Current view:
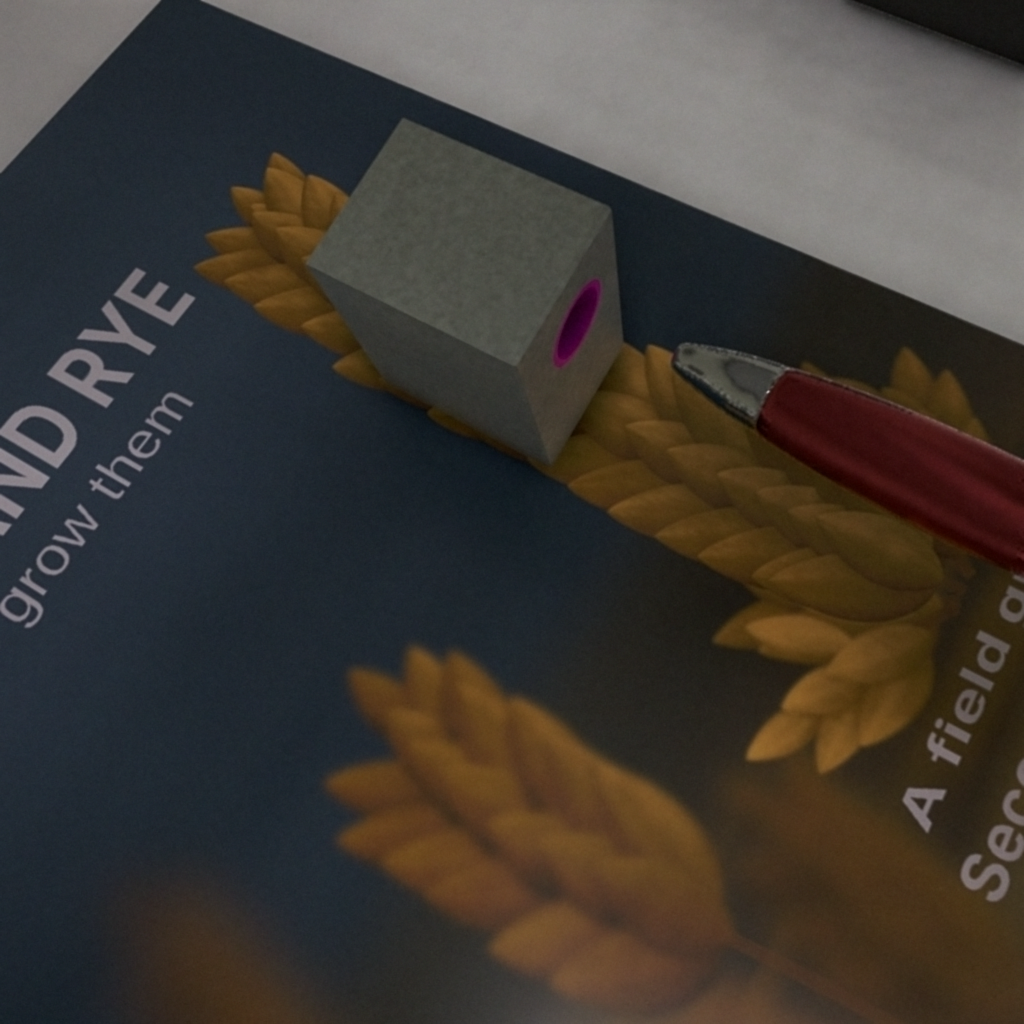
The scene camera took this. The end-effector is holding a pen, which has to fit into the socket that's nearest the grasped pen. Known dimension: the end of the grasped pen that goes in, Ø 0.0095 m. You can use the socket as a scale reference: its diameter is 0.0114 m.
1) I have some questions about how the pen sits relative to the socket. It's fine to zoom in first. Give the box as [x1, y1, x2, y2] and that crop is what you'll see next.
[440, 50, 910, 520]
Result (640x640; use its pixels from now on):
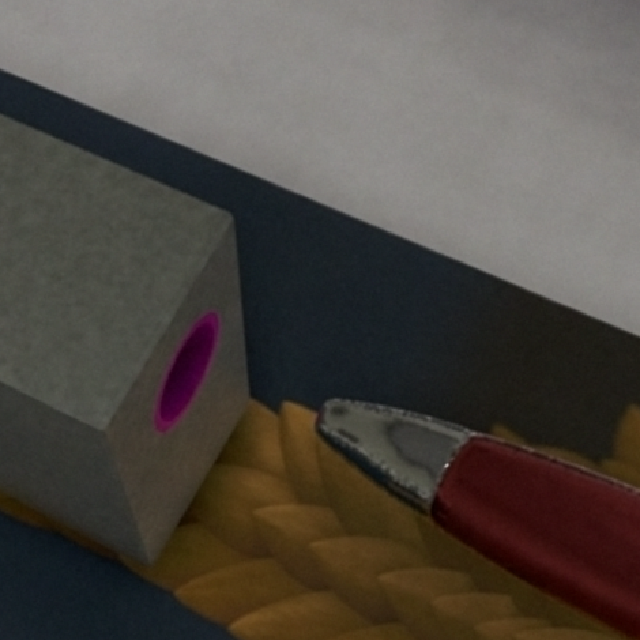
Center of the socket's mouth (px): x=187, y=373
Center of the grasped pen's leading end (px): x=323, y=415
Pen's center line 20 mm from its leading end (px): x=499, y=499
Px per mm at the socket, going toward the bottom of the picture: 9.6
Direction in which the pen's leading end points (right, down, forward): [-0.78, -0.47, 0.41]
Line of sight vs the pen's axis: 70°
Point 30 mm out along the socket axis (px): x=445, y=494
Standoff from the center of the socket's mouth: 15.4 mm
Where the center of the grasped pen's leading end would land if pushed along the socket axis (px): x=192, y=355
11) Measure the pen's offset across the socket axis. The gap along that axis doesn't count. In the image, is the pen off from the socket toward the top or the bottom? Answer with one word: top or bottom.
top
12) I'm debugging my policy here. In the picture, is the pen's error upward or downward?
Upward
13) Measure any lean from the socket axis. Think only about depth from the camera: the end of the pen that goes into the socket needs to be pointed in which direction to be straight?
Toward the camera
